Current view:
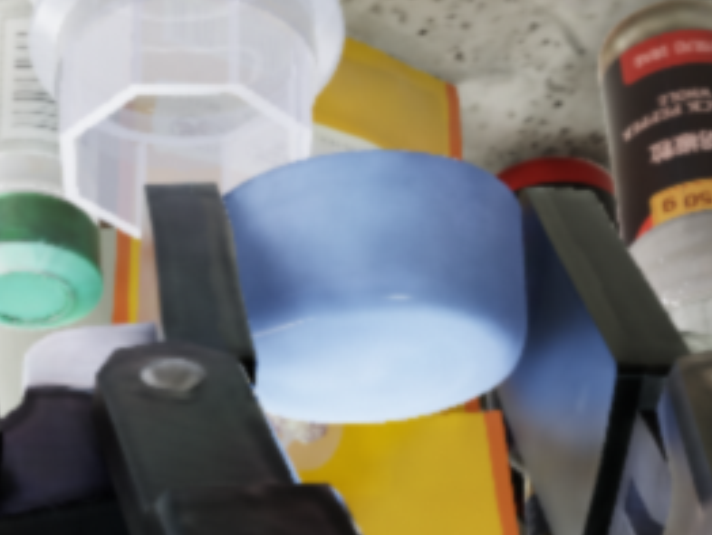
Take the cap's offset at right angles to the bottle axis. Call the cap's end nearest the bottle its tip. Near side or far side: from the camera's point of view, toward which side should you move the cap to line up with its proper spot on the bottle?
Near side
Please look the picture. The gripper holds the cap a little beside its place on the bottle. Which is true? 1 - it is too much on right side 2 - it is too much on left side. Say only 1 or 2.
1
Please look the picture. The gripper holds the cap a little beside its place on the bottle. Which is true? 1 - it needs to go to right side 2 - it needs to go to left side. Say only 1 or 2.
2
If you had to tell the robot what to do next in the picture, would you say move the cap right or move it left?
I'd say move it left.
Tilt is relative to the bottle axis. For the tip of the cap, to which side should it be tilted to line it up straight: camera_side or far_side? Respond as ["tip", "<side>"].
["tip", "far_side"]
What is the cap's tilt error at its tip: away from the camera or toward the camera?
The tip is off by 7.0° toward the camera.
